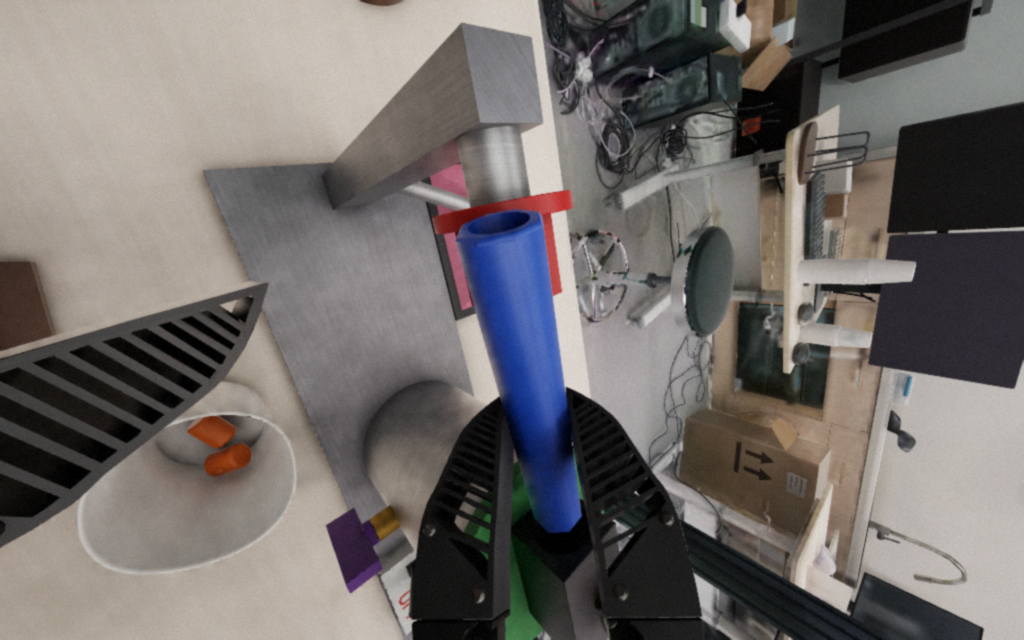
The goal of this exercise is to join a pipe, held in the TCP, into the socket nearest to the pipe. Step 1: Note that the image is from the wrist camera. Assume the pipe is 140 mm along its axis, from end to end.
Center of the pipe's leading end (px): (557, 509)
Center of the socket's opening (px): (561, 525)
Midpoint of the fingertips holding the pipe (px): (537, 405)
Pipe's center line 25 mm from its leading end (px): (551, 479)
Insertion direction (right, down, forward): [0.18, 0.93, 0.31]
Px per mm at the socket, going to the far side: 1.8
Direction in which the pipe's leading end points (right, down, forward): [0.18, 0.82, 0.54]
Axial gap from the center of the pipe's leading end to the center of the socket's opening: 13.7 mm
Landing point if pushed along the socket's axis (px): (561, 530)

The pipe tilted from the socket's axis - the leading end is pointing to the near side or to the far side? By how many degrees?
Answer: 15 degrees to the far side

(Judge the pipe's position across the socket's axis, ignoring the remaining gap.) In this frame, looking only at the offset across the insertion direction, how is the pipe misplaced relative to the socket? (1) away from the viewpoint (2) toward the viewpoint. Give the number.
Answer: 2
